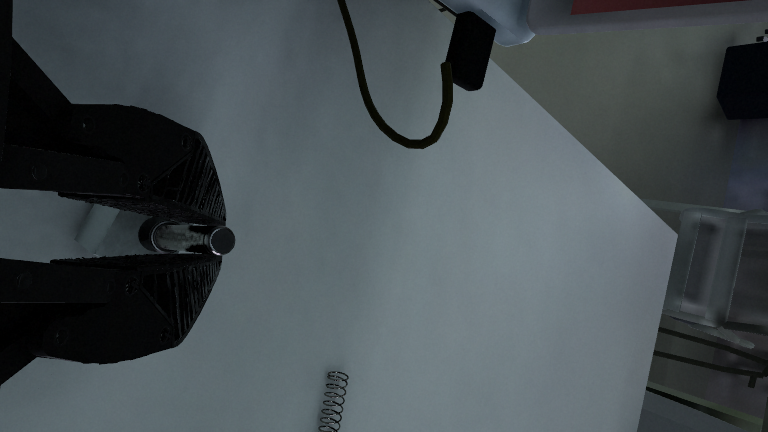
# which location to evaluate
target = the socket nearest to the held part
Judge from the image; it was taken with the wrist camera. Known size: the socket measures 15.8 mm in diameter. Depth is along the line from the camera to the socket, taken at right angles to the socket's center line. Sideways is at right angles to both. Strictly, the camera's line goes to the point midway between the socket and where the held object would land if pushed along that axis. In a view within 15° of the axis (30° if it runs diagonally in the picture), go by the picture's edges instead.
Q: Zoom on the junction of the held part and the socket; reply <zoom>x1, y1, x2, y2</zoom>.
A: <zoom>120, 180, 220, 280</zoom>
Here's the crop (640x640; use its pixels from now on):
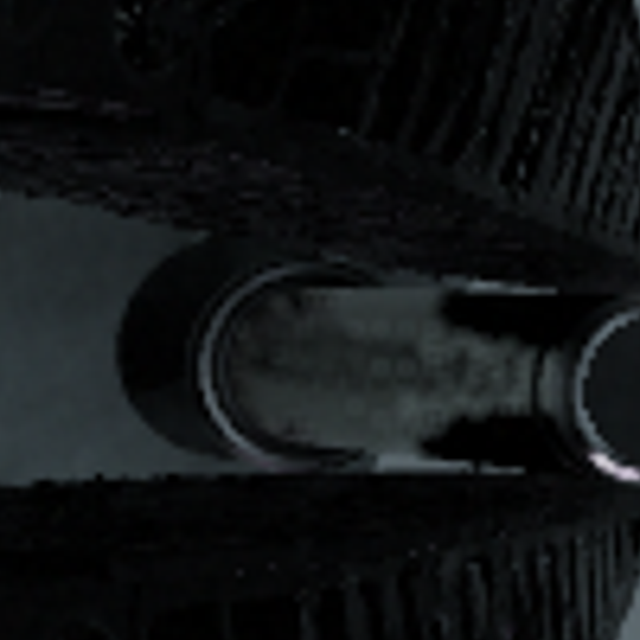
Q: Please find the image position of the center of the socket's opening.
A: [241, 345]
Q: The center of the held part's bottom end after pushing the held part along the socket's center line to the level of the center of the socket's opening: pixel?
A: [290, 361]
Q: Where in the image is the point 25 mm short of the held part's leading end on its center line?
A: [434, 374]
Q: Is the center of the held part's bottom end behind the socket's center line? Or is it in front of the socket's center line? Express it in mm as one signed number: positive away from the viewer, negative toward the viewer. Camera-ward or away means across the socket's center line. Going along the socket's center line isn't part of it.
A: 3
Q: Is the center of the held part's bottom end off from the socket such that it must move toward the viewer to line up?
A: yes
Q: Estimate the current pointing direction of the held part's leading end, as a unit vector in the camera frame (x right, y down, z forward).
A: [-0.69, 0.01, 0.73]
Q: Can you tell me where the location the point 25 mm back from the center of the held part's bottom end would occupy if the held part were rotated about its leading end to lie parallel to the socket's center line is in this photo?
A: [425, 417]
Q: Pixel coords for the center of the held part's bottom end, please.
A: [298, 364]
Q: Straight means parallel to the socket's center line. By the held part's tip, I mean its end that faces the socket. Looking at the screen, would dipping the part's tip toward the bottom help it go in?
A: No
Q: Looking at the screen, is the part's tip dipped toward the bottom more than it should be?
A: Yes
